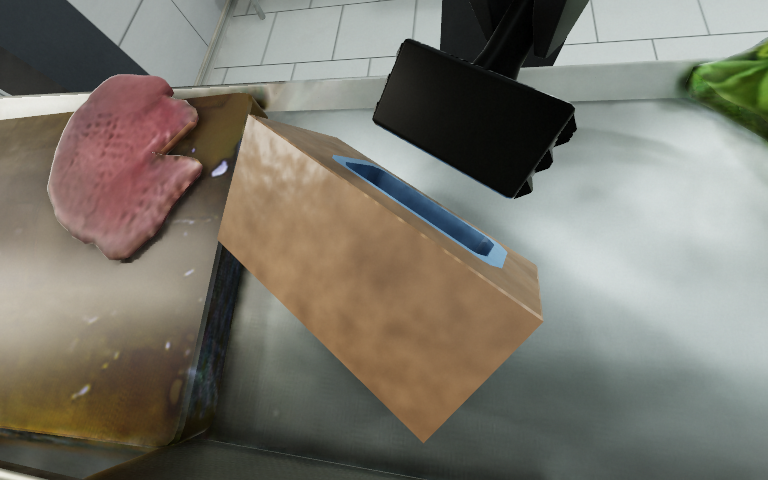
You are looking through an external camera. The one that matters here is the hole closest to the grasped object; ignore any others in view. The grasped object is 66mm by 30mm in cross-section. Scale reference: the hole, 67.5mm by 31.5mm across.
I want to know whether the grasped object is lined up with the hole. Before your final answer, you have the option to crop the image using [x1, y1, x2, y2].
[170, 0, 570, 400]
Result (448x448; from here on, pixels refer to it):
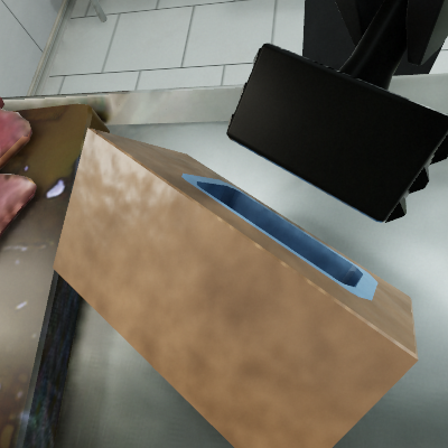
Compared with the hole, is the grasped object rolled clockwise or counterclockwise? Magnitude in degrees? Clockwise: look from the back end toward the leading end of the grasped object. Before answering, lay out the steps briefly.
Across its leading end, its midline runs from (242, 143) to (387, 224)
Matched to the hole, that would run from (241, 142) to (388, 224)
So it's rolled about 1° clockwise
Final answer: clockwise, 1 deg
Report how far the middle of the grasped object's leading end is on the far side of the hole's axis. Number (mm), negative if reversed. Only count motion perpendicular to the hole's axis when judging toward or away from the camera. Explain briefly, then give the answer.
Leading end at (308, 180), hole at (279, 227)
Gap along the axis ≈ 19.3 mm
Pushed straight in, it lands at (280, 227)
Its miss has a component of 1.1 px away from the camera
Scale that way ≈ 0.59 px/mm
Offset = 1.1 / 0.59 = 1.9 mm
Final answer: 1.9
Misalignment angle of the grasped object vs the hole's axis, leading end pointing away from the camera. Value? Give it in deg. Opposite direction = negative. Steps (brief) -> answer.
If it were straight, the grasped object would be seen about 87° from end-on
It's seen about 86° from end-on
Its back end leans 87 - 86 = 1° toward the camera, so its leading end points away from the camera
Final answer: 1
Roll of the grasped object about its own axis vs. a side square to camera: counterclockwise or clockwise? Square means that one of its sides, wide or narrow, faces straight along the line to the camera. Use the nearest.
clockwise
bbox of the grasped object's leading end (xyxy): [221, 135, 390, 227]
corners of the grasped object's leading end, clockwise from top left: (221, 135), (258, 149), (390, 222), (384, 227)
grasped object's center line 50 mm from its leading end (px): (398, 17)
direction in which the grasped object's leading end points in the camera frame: [-0.43, 0.81, 0.40]
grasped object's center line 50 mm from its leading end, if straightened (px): (400, 20)
